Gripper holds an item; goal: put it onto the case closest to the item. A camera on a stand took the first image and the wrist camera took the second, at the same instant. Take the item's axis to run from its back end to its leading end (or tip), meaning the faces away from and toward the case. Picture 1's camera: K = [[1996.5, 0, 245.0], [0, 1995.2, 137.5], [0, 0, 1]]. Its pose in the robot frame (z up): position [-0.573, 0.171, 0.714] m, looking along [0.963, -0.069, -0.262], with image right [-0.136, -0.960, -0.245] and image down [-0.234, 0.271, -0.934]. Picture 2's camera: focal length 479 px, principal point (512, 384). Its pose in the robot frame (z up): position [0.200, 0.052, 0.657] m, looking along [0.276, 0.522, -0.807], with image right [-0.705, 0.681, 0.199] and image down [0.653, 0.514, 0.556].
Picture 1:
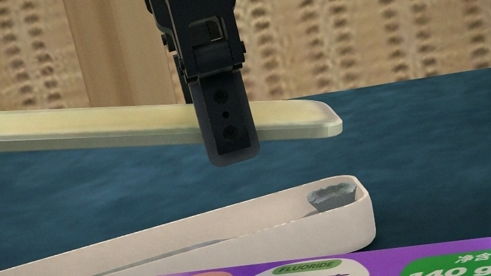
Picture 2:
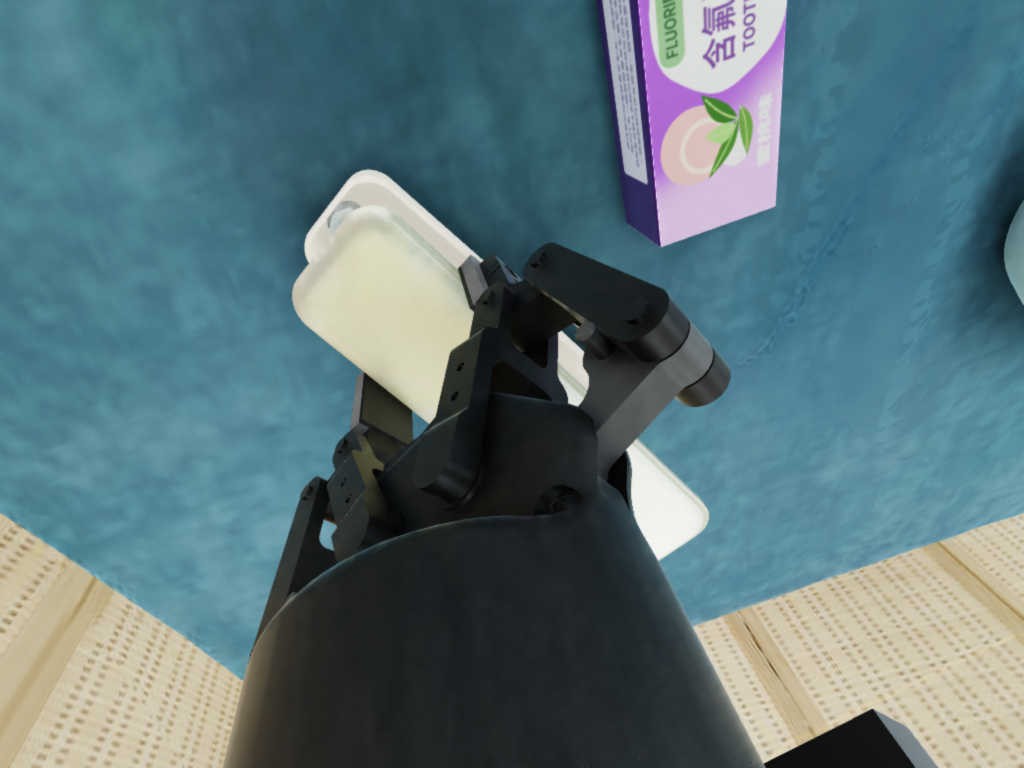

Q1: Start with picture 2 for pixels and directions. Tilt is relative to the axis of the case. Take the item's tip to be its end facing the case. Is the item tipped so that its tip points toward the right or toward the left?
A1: Its tip points toward the right.

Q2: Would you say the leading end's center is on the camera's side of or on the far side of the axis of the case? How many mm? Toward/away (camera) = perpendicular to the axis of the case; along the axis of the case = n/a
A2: far side, 4.5 mm

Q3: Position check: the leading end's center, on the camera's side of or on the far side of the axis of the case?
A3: far side

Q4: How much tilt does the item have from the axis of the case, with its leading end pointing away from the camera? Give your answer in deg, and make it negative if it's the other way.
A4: 12

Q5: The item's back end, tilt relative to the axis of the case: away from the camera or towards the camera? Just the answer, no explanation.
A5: towards
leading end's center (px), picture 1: (108, 133)
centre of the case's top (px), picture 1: (148, 245)
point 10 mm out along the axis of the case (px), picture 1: (143, 224)
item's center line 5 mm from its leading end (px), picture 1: (107, 122)
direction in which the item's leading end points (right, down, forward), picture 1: [0.01, 0.97, 0.23]
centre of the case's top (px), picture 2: (499, 346)
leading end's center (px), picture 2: (524, 418)
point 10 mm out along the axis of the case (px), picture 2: (503, 356)
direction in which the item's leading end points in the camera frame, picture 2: [-0.03, -0.42, 0.91]
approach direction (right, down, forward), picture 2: [-0.20, -0.56, 0.81]
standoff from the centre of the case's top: 52.9 mm
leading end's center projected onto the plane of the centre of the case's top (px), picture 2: (501, 353)
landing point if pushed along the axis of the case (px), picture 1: (140, 246)

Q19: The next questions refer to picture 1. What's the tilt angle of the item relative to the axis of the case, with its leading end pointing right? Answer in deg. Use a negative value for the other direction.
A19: -14
